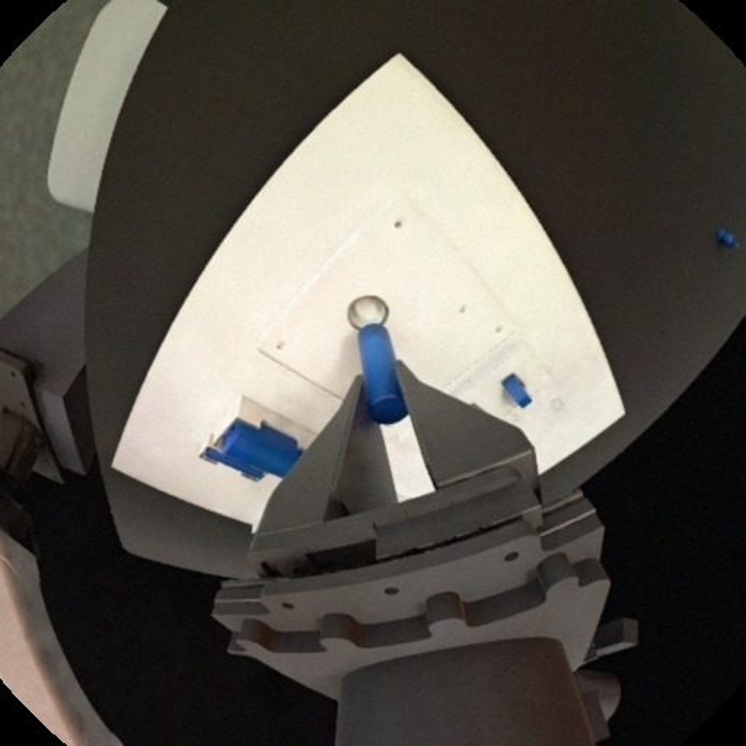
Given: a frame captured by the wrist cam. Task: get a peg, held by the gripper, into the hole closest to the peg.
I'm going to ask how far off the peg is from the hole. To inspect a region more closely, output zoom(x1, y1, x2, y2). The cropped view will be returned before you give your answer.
zoom(270, 250, 470, 450)
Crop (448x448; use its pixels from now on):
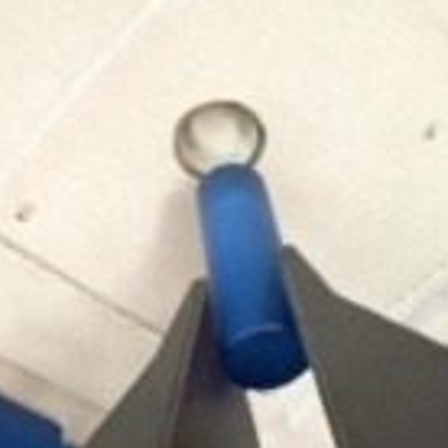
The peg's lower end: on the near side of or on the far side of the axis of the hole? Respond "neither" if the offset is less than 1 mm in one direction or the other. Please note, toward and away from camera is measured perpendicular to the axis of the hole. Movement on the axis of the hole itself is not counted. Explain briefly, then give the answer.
Leading end at (230, 193), hole at (218, 142)
Gap along the axis ≈ 18.8 mm
Pushed straight in, it lands at (221, 148)
Its miss has a component of 6.6 px to the far side
Scale that way ≈ 3.64 px/mm
Offset = 6.6 / 3.64 = 1.8 mm
=> Far side
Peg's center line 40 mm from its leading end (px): (259, 322)
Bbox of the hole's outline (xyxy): [178, 106, 257, 175]
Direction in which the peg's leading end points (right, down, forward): [-0.12, -0.64, 0.76]
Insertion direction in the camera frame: [-0.12, -0.65, 0.75]
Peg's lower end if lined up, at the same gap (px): (227, 186)
